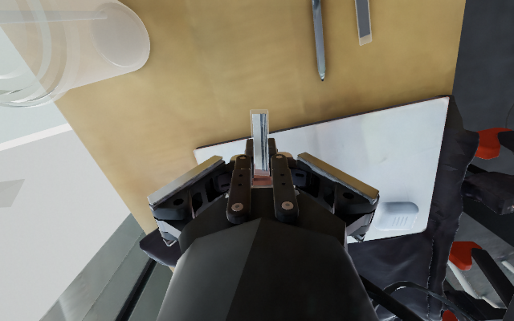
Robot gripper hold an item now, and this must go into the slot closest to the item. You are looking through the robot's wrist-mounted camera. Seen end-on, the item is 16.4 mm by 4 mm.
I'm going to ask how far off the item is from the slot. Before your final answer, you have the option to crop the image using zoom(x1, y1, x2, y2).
zoom(210, 110, 310, 210)
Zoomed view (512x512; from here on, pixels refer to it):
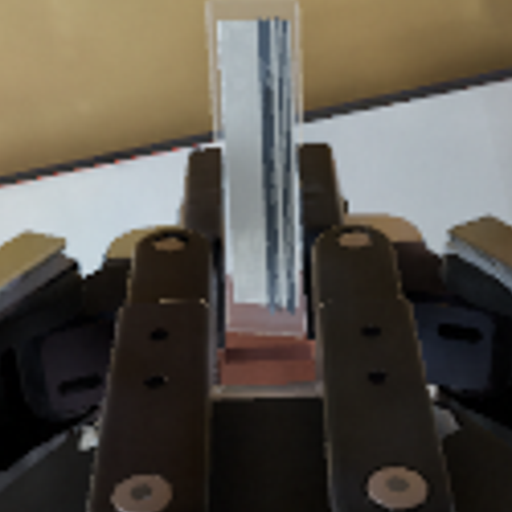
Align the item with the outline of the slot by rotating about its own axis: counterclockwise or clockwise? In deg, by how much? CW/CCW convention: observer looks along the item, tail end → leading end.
12° counterclockwise
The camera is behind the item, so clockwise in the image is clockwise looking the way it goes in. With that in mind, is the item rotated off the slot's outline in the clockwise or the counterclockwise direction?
It's rotated off in the clockwise direction.
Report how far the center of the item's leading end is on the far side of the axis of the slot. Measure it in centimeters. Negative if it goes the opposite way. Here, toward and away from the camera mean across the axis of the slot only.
0.21
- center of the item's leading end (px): (266, 330)
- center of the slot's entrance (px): (268, 353)
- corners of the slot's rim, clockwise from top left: (223, 347), (312, 344), (314, 359), (223, 363)
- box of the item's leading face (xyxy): [225, 323, 307, 338]
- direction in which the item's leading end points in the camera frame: [0.05, 0.90, 0.43]
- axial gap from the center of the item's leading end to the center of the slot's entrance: 0.42 cm
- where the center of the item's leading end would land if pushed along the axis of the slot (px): (267, 348)
